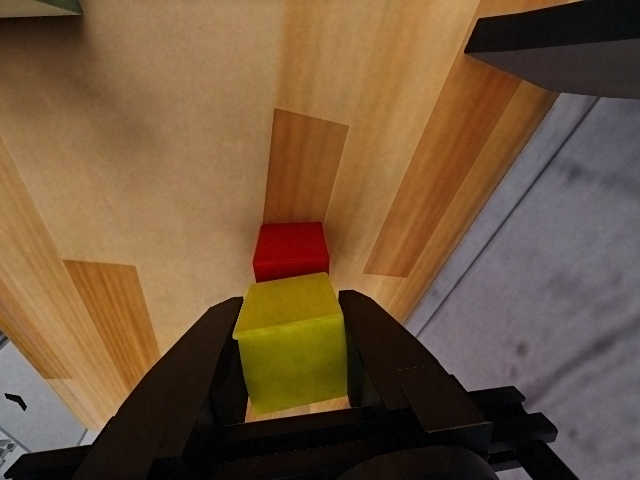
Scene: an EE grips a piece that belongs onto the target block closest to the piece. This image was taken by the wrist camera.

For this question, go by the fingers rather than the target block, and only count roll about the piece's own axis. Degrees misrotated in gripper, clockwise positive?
-5.9°

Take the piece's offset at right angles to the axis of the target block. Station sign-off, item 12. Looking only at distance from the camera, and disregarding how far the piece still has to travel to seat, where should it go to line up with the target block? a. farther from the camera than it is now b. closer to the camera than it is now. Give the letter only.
b

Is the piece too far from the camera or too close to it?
Too far from the camera, by 4.4 mm.

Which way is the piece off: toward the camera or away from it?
Away from the camera, 4.4 mm.

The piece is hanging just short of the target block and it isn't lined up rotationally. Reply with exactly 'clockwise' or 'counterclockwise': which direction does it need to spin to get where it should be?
clockwise

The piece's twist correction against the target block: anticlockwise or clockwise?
The twist correction is clockwise.

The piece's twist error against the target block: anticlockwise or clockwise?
The twist error is anticlockwise.

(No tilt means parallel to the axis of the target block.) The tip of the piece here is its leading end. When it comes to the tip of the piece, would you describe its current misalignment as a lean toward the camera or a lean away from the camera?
Away

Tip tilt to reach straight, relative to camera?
18.4° toward the camera.

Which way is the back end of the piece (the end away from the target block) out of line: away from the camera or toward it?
Toward it
